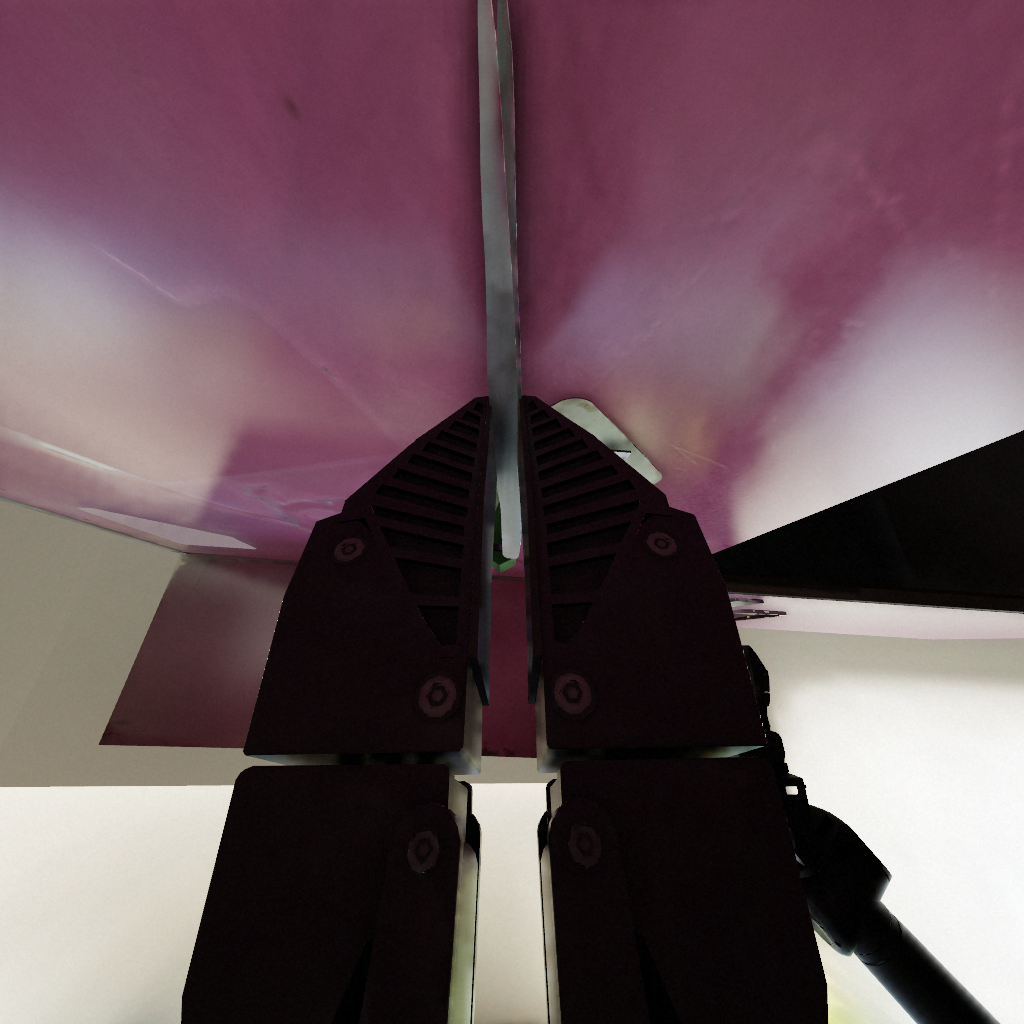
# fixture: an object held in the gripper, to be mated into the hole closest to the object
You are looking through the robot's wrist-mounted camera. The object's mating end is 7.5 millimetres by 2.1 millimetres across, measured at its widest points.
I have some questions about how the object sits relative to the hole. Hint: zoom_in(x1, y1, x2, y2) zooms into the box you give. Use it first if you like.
zoom_in(450, 500, 550, 600)
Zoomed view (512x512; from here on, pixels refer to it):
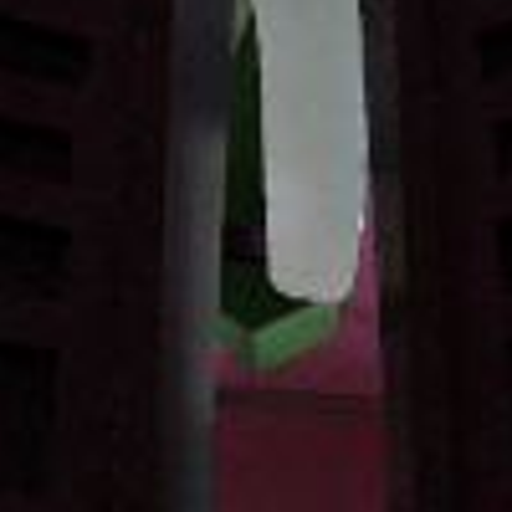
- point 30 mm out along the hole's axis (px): (243, 134)
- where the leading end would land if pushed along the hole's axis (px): (313, 316)
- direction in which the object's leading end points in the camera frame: [0.01, 0.60, 0.80]

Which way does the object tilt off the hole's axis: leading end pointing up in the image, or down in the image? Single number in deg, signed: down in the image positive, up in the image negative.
15

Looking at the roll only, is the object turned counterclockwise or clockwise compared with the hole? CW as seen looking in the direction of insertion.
clockwise

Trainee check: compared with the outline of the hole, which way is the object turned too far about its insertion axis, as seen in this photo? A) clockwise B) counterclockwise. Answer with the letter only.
A
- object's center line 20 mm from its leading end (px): (309, 160)

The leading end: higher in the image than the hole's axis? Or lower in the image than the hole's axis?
lower
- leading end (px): (312, 289)
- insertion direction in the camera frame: [0.01, 0.37, 0.93]
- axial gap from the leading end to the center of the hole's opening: 10 mm
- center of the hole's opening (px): (258, 243)
